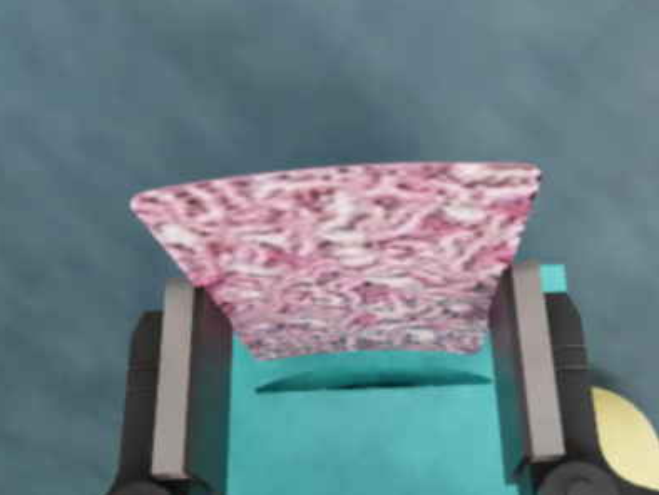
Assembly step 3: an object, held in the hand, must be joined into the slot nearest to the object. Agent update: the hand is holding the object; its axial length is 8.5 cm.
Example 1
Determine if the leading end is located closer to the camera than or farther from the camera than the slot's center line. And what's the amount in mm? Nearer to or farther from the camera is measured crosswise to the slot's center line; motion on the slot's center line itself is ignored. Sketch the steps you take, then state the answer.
Leading end at (368, 353), slot at (372, 375)
Gap along the axis ≈ 2.9 mm
Pushed straight in, it lands at (369, 358)
Its miss has a component of 16.9 px farther from the camera
Scale that way ≈ 3.62 px/mm
Offset = 16.9 / 3.62 = 4.7 mm
=> 4.7 mm farther
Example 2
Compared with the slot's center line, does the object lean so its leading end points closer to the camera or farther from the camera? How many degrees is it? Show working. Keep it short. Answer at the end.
If it were straight, the object would be seen about 25° from end-on
It's seen about 16° from end-on
Its tail end leans 25 - 16 = 9° closer to the camera, so its leading end points farther from the camera
=> 9° farther
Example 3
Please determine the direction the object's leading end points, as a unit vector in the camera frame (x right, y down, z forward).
[0.02, 0.21, 0.98]
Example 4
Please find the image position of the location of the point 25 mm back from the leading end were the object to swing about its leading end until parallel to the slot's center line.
(361, 305)
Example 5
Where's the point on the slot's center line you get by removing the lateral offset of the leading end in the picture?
(372, 370)
